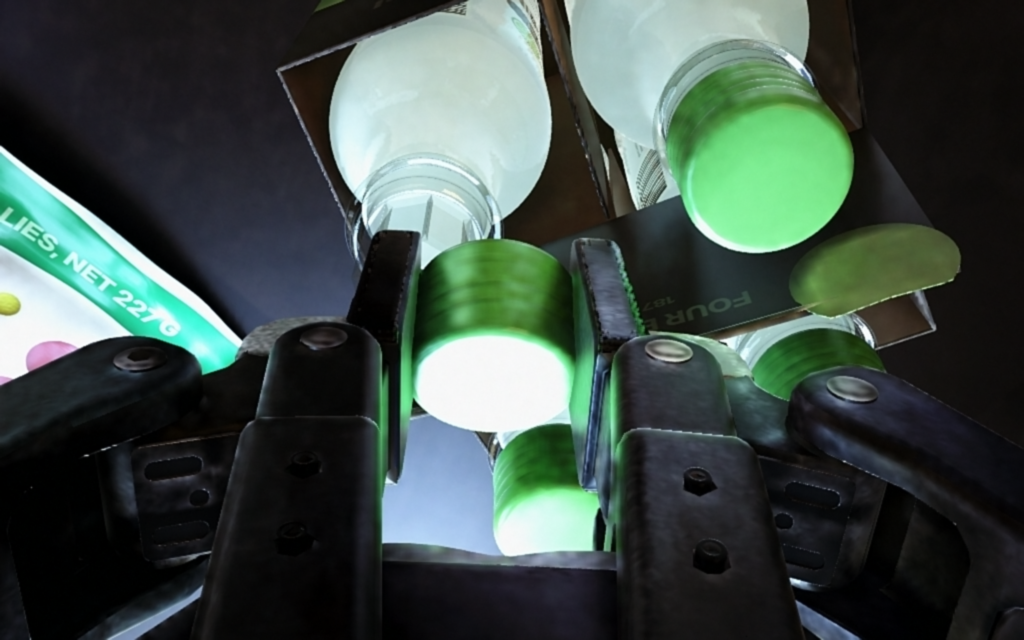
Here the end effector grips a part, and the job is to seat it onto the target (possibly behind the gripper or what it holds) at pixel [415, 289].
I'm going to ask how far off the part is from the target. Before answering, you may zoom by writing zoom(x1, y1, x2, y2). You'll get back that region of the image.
zoom(230, 0, 740, 510)
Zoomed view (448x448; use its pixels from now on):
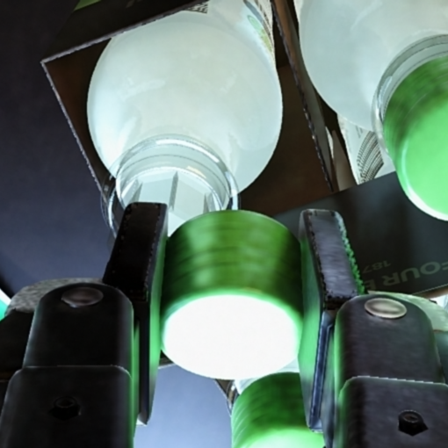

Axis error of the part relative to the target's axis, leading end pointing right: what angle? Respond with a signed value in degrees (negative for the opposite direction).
-1

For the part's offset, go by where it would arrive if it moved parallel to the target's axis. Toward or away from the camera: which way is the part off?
Toward the camera

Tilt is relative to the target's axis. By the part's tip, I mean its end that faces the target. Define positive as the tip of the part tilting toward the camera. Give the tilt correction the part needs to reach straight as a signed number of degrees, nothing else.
-16

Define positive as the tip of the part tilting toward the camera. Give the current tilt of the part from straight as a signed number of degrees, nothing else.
16

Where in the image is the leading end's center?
(233, 259)

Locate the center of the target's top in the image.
(162, 254)

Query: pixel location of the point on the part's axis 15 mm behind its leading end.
(231, 326)

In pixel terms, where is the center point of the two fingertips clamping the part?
(232, 257)

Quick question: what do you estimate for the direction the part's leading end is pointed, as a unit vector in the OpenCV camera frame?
[0.01, -0.75, 0.66]

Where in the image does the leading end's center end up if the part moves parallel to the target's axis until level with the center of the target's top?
(233, 245)
